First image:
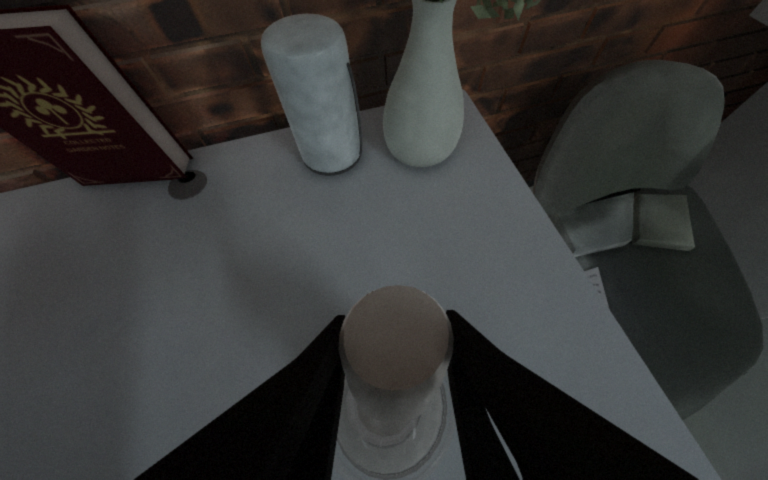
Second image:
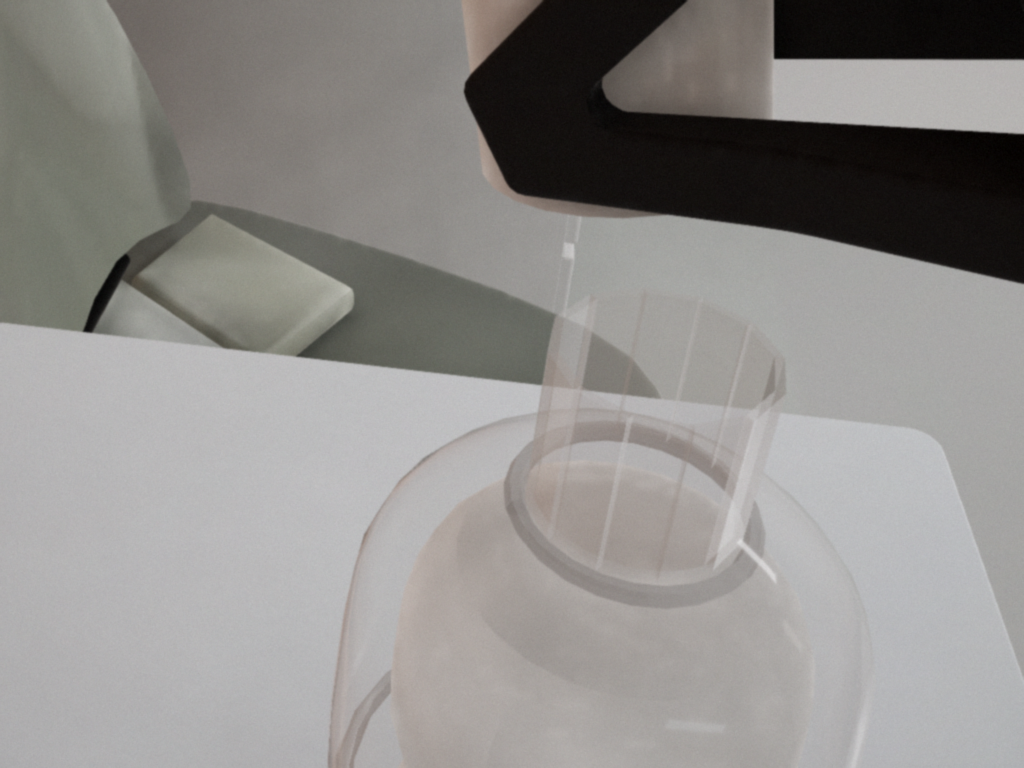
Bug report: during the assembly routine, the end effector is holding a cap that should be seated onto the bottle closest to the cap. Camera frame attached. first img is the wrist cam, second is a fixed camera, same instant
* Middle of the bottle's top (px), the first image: (383, 401)
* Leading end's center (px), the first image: (395, 366)
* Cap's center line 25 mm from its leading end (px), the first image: (395, 338)
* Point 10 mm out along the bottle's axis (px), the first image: (382, 401)
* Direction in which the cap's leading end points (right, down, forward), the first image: [0.02, 0.66, 0.75]
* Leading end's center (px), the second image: (625, 155)
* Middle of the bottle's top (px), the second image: (668, 354)
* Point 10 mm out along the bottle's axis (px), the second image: (682, 291)
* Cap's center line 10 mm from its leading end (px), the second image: (621, 80)
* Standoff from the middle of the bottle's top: 24 mm
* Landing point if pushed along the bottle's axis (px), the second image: (596, 311)
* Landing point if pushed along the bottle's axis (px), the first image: (395, 372)
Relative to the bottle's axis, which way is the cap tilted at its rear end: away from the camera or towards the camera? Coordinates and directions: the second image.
Away
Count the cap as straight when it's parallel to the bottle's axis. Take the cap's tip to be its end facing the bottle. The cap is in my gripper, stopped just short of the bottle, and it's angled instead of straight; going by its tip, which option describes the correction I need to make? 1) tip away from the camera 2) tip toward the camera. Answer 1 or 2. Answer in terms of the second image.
1
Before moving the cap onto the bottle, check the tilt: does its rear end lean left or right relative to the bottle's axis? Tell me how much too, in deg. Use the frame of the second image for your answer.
Left, 12°
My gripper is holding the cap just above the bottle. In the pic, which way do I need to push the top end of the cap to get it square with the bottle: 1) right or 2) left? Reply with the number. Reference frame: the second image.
1
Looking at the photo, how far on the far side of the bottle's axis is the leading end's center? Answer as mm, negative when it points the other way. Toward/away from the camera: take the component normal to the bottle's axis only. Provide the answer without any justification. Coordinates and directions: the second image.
7
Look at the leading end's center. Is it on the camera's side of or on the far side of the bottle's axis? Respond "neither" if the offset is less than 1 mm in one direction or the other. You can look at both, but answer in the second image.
Far side
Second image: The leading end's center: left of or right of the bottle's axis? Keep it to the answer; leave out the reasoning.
Left
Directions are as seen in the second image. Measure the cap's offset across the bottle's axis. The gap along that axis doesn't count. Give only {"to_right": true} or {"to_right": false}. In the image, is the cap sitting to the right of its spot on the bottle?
{"to_right": false}
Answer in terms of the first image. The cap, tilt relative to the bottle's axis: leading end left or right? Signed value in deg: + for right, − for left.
-1
